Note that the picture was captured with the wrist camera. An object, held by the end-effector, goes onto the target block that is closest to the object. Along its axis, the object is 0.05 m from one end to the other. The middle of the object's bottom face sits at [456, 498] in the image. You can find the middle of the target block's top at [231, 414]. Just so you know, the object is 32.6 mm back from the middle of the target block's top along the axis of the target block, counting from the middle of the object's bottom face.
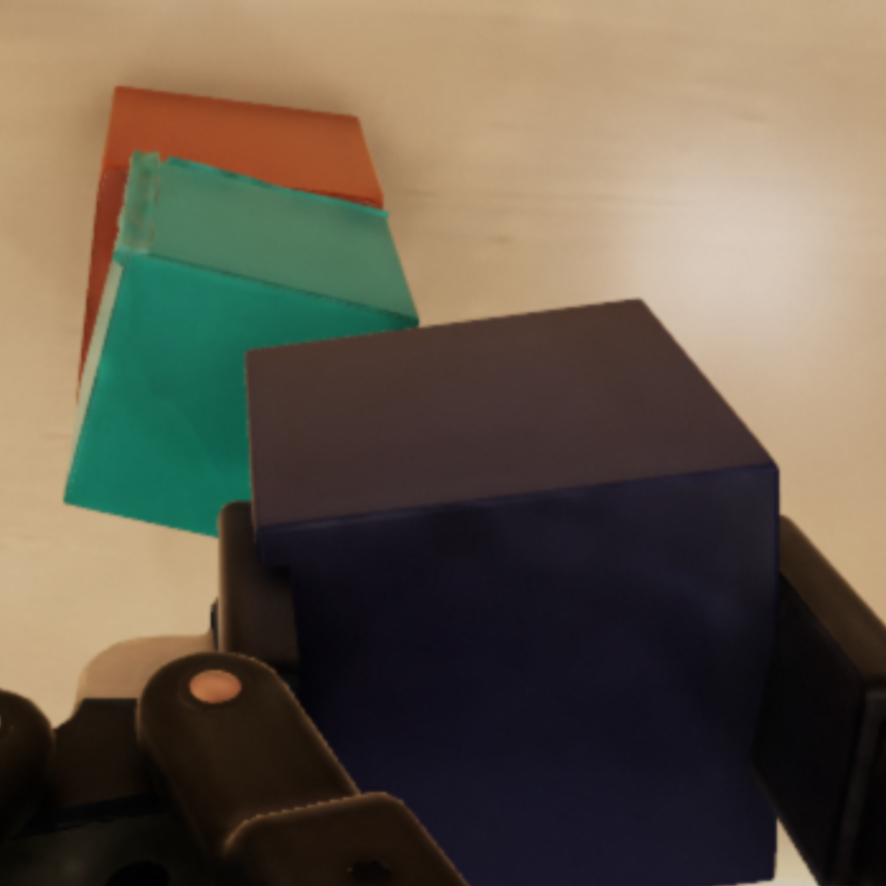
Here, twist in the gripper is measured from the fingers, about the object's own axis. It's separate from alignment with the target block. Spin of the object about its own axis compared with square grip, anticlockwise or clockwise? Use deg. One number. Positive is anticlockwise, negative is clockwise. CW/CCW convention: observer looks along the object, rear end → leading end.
+9
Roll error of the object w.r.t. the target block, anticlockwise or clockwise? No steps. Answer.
Anticlockwise
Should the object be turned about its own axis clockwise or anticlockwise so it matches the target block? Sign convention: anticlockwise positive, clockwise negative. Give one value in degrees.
-23
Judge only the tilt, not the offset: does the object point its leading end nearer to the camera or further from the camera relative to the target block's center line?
Further
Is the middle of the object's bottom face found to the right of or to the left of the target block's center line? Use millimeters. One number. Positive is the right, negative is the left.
+29
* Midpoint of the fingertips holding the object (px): [490, 573]
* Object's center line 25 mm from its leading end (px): [487, 594]
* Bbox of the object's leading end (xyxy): [243, 295, 652, 679]
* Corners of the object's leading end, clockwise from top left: [243, 348], [642, 295], [652, 637], [290, 679]
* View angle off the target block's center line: 27 degrees
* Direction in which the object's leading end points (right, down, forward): [0.02, -0.40, 0.92]
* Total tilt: 5 degrees
